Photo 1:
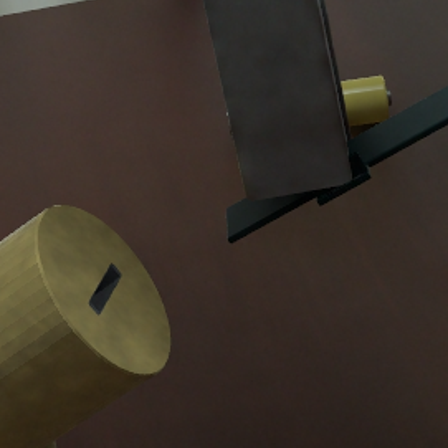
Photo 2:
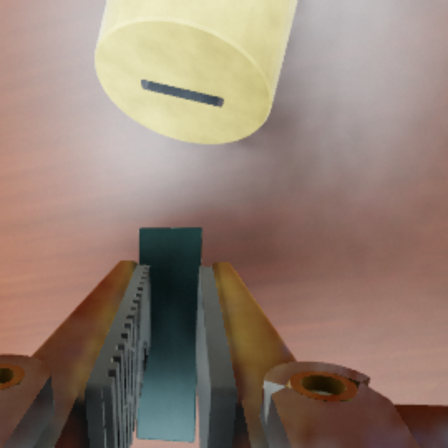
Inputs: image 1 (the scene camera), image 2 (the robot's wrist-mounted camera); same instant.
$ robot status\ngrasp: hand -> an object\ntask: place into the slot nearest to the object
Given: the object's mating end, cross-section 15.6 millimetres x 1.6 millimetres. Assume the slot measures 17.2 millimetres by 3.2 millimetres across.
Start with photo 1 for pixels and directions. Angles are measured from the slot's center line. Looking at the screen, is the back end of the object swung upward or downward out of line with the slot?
downward
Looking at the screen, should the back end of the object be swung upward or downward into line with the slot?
upward
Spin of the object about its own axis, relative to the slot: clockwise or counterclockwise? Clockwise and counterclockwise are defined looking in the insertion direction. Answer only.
counterclockwise
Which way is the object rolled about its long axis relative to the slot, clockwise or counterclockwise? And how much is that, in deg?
7° counterclockwise
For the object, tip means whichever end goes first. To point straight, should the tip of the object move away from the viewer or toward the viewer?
away
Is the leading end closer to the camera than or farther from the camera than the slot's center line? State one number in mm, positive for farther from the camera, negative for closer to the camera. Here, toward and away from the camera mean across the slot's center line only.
5.2
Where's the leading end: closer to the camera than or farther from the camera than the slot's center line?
farther
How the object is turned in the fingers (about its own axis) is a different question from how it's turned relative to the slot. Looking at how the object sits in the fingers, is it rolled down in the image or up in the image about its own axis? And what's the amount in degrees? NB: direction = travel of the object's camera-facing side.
8° down
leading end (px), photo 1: [227, 226]
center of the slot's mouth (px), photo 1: [105, 288]
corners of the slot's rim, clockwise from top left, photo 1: [110, 265], [120, 276], [99, 312], [89, 301]
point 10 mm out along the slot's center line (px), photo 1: [140, 264]
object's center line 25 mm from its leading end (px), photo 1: [332, 168]
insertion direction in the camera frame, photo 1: [-0.75, 0.52, 0.42]
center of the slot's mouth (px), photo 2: [182, 93]
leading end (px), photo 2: [170, 227]
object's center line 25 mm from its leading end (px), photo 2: [168, 331]
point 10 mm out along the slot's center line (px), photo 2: [172, 136]
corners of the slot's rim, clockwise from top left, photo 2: [145, 80], [218, 97], [217, 106], [146, 89]
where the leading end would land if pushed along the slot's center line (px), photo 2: [199, 109]
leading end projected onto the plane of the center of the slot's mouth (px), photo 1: [124, 296]
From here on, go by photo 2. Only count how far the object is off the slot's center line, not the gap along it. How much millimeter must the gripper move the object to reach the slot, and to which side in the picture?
4.8 mm to the left
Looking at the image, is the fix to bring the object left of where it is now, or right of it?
The fix is to bring it left.
